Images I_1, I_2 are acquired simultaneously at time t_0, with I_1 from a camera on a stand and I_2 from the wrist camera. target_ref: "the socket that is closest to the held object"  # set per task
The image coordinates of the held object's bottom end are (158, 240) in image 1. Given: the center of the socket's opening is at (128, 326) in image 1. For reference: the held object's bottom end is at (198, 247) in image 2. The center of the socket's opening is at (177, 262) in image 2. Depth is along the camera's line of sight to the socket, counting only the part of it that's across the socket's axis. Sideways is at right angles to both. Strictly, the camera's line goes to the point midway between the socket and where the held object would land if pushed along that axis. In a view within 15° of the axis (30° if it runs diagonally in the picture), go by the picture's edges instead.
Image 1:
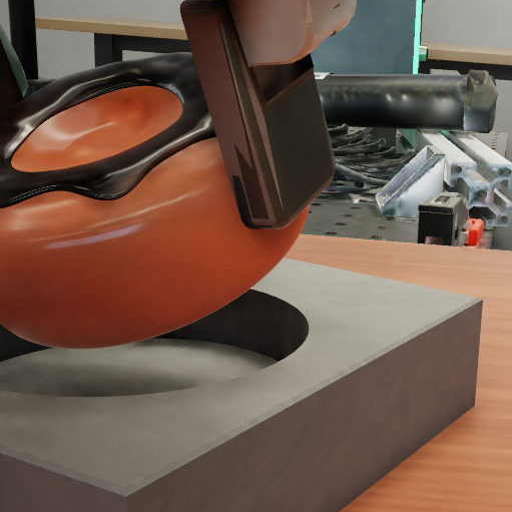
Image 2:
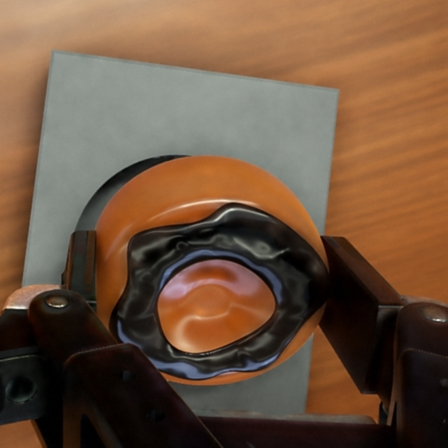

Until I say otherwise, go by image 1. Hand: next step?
Swing the held object's back end 22° right and 20° farther from the camera, pivoting on its leading end. Move the held object 5.3 mm left and 3.2 mm closer to the camera. Then push it straight in.
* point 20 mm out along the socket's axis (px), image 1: (126, 220)
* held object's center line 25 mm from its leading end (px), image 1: (100, 126)
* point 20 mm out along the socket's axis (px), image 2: (194, 271)
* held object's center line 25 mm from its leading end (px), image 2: (211, 305)
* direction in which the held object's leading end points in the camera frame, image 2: [0.04, -0.44, 0.90]
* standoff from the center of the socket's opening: 15.3 mm
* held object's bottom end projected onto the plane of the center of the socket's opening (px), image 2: (184, 243)
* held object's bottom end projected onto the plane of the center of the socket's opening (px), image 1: (158, 319)
